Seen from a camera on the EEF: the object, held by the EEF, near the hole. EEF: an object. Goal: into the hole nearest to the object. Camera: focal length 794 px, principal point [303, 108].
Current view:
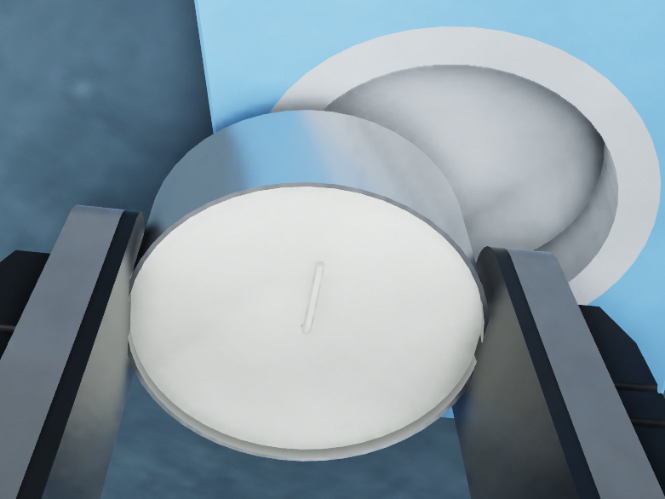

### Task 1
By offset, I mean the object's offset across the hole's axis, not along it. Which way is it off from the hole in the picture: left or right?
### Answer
Left
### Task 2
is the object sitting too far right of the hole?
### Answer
no
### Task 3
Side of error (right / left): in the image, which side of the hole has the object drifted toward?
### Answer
Left
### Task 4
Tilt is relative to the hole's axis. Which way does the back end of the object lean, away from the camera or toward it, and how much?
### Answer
Toward the camera, 6.5 degrees.
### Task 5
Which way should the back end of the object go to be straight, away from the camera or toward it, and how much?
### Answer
Away from the camera, 6.5 degrees.
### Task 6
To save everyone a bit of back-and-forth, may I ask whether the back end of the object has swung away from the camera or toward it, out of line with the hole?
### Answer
Toward
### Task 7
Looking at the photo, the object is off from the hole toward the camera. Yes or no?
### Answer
No
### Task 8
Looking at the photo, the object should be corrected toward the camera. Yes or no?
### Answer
Yes
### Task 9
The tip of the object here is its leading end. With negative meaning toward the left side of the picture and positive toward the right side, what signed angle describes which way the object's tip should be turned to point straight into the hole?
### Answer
+6.9°
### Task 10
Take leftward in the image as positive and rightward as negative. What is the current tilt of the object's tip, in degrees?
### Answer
6.9°
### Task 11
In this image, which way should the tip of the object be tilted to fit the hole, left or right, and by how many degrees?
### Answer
Right, 6.9 degrees
